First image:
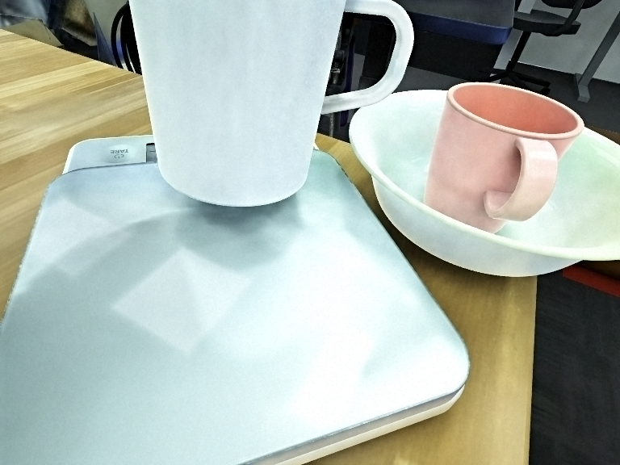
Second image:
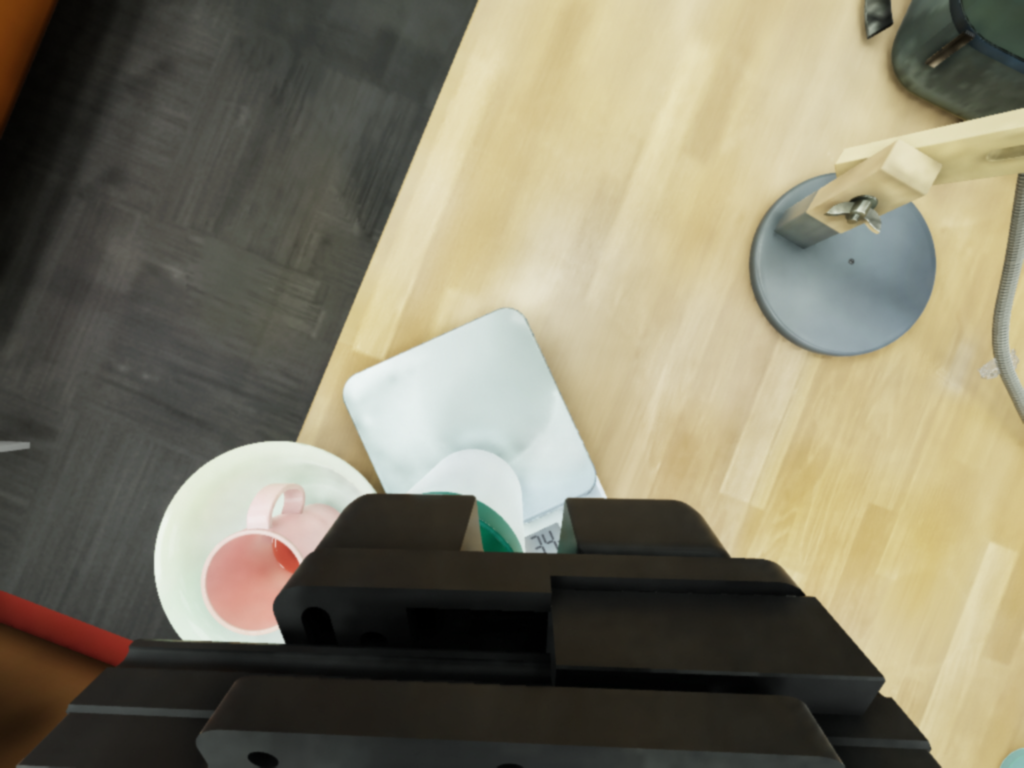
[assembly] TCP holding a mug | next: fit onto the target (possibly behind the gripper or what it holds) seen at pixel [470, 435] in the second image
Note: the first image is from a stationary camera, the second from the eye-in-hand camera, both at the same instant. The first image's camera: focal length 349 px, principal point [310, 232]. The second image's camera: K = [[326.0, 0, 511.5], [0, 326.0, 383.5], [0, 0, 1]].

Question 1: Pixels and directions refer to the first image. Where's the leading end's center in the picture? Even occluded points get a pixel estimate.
[236, 167]
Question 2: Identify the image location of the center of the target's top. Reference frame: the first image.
[224, 251]
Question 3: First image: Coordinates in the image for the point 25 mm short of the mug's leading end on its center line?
[237, 114]
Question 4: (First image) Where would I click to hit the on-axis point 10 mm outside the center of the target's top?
[222, 233]
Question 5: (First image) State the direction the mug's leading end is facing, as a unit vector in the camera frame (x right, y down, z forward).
[-0.15, 0.77, 0.62]
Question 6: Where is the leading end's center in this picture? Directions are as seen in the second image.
[474, 495]
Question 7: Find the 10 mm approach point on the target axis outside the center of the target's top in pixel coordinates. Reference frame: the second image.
[468, 438]
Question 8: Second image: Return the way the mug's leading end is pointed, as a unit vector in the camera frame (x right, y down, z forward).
[0.05, -0.06, 1.00]
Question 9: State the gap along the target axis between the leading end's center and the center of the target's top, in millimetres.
15.7
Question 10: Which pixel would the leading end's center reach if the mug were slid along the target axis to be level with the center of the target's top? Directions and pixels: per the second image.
[476, 488]
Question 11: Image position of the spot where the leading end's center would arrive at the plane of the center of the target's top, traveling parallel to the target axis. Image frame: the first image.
[238, 194]
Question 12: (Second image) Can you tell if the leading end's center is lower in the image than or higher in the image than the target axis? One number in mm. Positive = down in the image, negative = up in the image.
38.4
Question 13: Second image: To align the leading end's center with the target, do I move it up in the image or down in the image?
up
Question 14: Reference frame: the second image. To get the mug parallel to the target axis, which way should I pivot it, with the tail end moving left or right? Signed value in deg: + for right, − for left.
4
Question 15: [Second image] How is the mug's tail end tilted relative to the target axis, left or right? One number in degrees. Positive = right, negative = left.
-4
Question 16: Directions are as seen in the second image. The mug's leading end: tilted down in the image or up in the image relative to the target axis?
up
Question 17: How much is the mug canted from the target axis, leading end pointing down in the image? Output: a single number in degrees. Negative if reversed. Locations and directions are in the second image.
-4
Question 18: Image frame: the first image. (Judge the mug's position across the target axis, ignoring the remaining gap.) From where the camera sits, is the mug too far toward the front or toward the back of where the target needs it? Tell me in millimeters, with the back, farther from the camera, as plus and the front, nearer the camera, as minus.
+37.9 mm
